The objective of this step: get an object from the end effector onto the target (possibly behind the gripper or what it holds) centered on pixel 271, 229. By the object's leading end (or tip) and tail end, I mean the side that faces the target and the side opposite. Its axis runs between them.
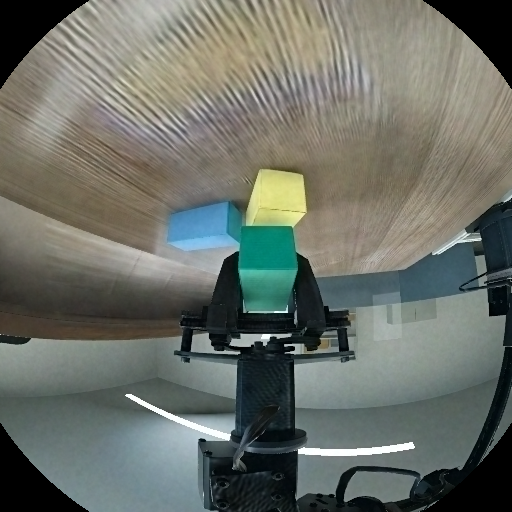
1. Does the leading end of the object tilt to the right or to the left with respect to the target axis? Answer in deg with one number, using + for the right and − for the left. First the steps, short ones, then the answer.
Leading end at [266, 255]
20 mm back along its center line: [266, 282]
If it were straight, that would be at [266, 285]
The difference has a component of 0.2 px to the right
At about 1.57 px/mm, that's 0.2 / 1.57 = 0.1 mm
Its tail end leans asin(0.1 / 20) = 0° that way
Answer: 0

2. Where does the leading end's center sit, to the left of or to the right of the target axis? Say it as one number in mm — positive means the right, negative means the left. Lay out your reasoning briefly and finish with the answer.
Leading end at [266, 255], target at [271, 229]
Gap along the axis ≈ 17.9 mm
Pushed straight on, it lands at [265, 230]
Its miss has a component of 5.3 px to the left
Scale that way ≈ 1.45 px/mm
Offset = 5.3 / 1.45 = 3.7 mm
Answer: -3.7

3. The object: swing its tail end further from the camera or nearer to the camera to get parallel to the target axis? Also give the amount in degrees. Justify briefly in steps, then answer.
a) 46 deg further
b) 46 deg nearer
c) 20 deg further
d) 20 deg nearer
If it were straight, the object would be seen about 75° from end-on
It's seen about 55° from end-on
Its tail end leans 75 - 55 = 20° nearer to the camera, so its leading end points further from the camera
Answer: c

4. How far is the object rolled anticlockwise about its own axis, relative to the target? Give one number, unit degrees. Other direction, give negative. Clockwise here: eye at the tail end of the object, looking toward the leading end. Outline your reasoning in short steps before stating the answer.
Across its leading end, its midline runs from [244, 255] to [287, 255]
Matched to the target, that would run from [244, 253] to [287, 258]
So it's rolled about 11° anticlockwise
Answer: 11

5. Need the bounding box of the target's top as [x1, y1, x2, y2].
[244, 207, 308, 244]

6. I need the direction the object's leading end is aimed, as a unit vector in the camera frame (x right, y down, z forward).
[0.02, -0.82, 0.57]

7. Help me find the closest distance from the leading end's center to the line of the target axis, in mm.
4.2 mm
